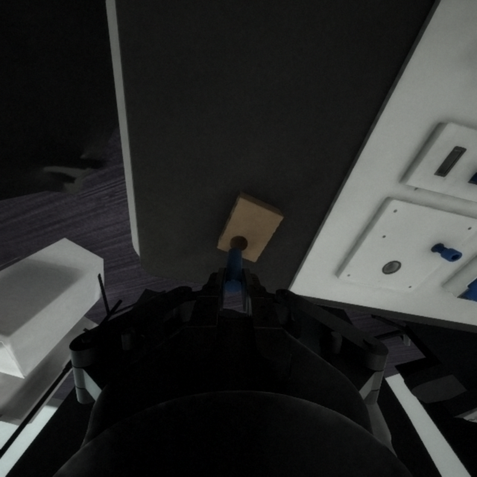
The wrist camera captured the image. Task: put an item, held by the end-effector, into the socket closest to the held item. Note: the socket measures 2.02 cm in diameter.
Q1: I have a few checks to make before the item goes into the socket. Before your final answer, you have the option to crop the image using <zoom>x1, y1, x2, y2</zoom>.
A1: <zoom>210, 210, 310, 310</zoom>
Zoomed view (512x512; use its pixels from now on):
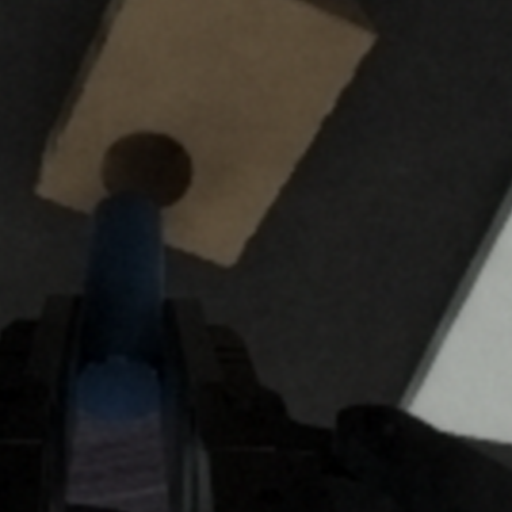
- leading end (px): [126, 220]
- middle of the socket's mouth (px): [146, 172]
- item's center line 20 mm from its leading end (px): [123, 279]
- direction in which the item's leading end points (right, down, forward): [0.01, -0.52, 0.86]
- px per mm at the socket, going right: 4.6
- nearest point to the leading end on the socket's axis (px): [146, 174]
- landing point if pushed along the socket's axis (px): [127, 218]

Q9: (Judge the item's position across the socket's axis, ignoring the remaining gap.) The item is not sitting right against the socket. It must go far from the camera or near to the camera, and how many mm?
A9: Near to the camera, by 12.3 mm.

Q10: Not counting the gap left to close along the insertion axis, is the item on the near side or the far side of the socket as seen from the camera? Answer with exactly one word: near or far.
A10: far

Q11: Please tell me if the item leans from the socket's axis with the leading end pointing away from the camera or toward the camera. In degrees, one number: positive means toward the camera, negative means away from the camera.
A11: 2

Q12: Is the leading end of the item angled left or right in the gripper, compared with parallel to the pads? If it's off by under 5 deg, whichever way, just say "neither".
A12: neither

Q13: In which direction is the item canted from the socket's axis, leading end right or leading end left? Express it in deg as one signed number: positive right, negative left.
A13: -1
